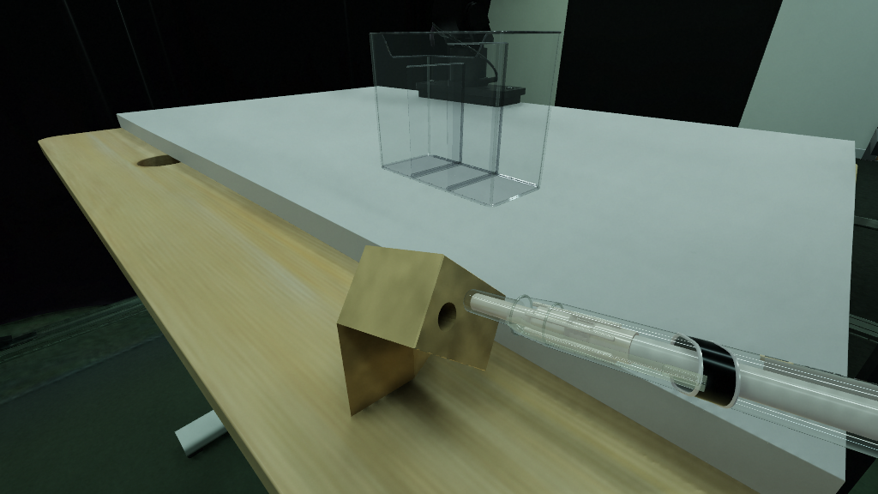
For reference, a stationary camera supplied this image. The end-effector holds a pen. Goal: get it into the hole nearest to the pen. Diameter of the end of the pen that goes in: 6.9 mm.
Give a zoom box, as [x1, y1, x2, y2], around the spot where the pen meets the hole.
[420, 240, 590, 410]
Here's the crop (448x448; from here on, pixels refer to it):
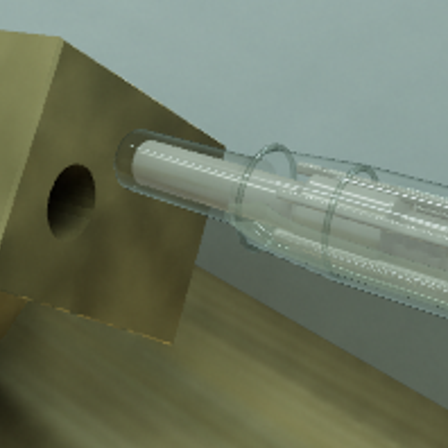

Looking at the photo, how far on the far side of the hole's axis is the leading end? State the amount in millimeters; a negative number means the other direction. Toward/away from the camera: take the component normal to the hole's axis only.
5

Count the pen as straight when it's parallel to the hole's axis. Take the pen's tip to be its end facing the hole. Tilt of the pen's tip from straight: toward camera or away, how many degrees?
Away, 1.9°

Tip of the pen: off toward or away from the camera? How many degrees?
Away, 1.9°

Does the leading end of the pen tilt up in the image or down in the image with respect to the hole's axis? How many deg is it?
4.4 degrees up

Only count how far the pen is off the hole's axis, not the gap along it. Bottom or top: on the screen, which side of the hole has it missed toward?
top

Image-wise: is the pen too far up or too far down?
Too far up
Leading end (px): (129, 157)
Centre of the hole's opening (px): (72, 202)
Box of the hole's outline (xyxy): [47, 163, 95, 241]
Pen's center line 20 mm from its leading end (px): (294, 206)
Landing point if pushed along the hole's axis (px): (108, 153)
